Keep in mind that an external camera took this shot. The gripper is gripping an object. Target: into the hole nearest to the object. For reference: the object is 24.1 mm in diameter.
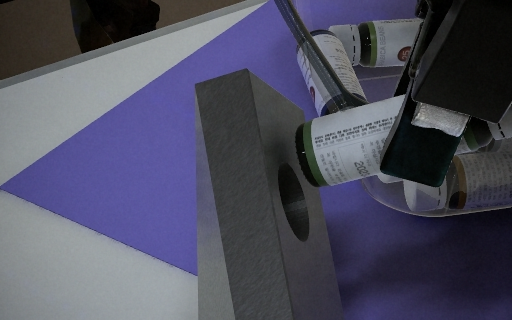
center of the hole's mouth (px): (294,201)
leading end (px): (305,156)
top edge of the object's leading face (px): (297,125)
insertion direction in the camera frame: [-0.92, 0.26, 0.30]
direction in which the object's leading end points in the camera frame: [-0.92, 0.24, 0.31]
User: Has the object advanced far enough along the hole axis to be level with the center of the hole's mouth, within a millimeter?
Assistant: no
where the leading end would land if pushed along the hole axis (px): (291,160)
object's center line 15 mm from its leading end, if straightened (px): (345,145)
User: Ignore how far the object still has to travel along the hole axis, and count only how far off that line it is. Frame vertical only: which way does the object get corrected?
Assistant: Toward the bottom
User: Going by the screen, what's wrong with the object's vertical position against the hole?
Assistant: It's high
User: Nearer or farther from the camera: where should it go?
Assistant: nearer
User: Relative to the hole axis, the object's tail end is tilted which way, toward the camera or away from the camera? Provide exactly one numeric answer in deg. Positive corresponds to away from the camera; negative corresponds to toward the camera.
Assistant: -1
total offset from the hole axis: 17 mm
